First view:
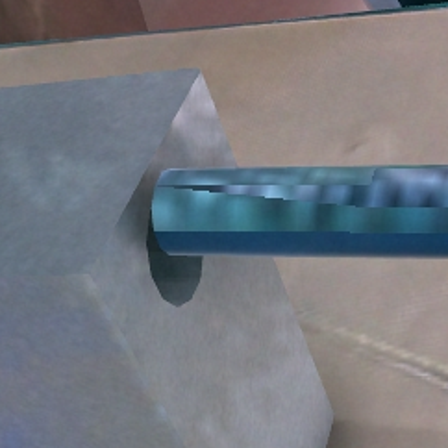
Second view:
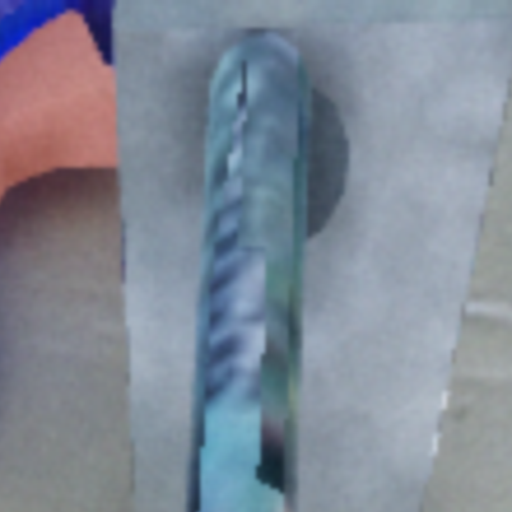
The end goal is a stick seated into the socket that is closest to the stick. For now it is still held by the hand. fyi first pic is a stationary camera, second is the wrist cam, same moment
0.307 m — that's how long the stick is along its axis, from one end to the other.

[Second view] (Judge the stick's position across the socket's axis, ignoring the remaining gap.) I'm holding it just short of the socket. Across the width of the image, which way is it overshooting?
To the left.

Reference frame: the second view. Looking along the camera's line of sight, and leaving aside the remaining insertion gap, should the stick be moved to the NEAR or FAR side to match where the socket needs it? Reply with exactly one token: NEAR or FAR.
FAR

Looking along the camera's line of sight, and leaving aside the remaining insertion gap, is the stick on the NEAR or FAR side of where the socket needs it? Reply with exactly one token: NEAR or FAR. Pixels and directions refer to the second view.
NEAR

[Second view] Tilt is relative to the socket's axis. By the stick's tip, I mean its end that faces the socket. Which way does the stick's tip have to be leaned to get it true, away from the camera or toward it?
Away

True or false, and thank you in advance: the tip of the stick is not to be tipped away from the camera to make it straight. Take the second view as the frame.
False

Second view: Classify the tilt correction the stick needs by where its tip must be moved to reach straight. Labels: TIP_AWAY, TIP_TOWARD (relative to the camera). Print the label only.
TIP_AWAY
